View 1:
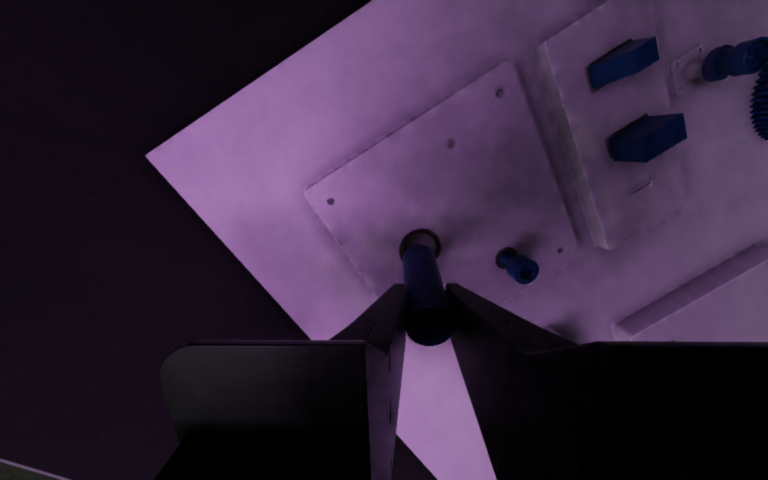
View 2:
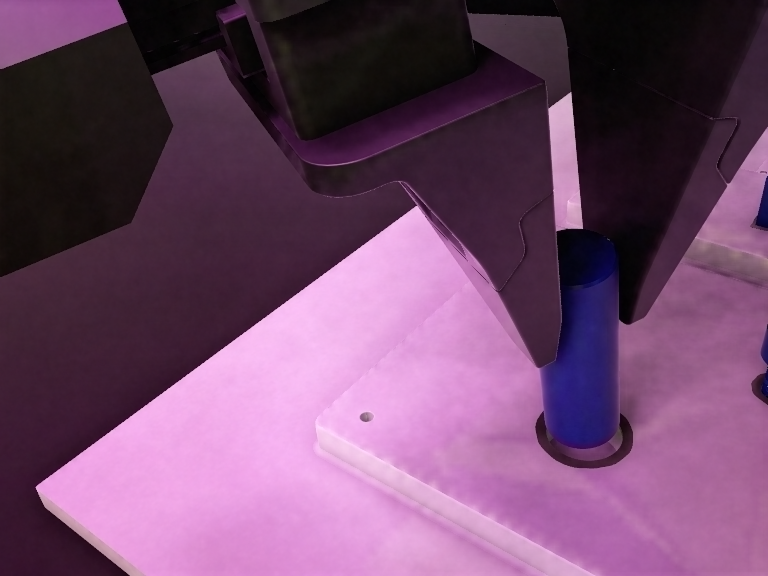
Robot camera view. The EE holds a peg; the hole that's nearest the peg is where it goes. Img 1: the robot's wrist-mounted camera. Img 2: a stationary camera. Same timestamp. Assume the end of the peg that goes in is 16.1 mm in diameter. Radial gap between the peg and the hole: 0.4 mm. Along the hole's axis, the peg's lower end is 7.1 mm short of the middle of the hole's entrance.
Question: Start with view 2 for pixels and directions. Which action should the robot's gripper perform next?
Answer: Tilt the peg's rear end 5 degrees right and 10 degrees to the far side, pivoting on its leading end. Shift the peg 1 mm right and 3 mm to the far side. Then push it straight in.
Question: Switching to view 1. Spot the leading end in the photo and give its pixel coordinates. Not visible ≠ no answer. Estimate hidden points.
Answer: [418, 258]
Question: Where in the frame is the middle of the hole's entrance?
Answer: [420, 249]
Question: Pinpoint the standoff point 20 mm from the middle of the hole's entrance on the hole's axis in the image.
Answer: [431, 265]
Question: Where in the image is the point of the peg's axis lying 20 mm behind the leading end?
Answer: [422, 280]
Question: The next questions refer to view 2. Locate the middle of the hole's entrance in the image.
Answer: [584, 432]
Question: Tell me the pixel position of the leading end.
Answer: [581, 419]
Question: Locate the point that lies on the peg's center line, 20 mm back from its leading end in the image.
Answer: [578, 361]
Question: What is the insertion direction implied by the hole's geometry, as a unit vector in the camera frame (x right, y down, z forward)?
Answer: [0.07, 0.81, 0.58]
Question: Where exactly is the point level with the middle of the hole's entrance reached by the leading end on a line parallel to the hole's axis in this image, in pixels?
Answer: [579, 442]
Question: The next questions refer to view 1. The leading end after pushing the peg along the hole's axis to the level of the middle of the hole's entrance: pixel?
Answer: [415, 253]
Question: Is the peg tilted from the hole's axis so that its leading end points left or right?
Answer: right
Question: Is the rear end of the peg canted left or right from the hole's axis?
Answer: left
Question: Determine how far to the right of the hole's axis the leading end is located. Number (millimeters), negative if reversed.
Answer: -2
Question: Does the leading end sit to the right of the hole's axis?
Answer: no
